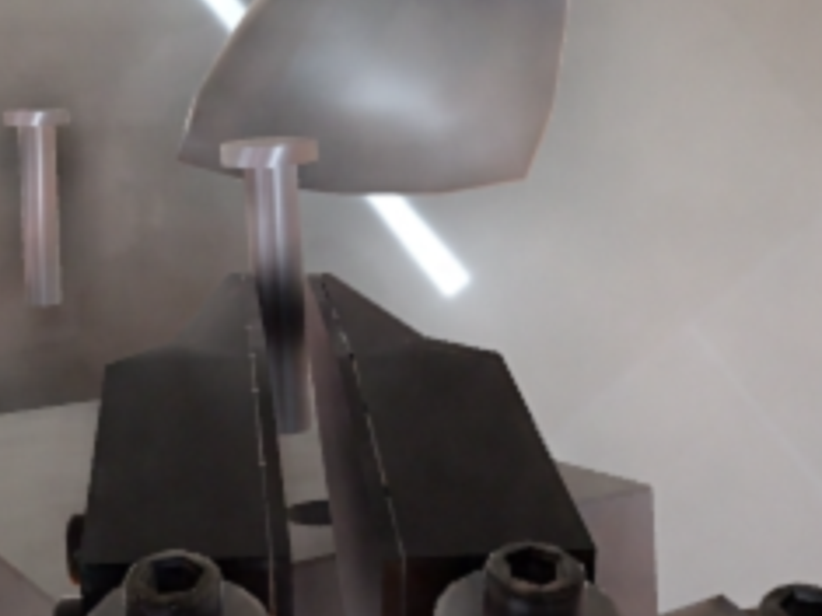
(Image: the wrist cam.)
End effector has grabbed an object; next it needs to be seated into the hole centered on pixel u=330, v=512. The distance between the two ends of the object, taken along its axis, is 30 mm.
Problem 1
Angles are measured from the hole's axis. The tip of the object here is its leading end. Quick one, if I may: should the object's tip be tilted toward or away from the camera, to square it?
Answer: Toward

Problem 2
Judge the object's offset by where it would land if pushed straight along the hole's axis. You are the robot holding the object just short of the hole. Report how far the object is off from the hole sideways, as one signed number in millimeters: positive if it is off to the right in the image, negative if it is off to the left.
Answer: -3.9 mm

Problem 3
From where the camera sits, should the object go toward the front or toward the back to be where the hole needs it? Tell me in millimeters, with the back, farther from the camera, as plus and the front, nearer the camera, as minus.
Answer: -9.5 mm

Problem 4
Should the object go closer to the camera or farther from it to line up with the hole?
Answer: Closer

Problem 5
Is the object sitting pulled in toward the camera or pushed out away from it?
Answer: Pushed out away from the camera, 9.5 mm.
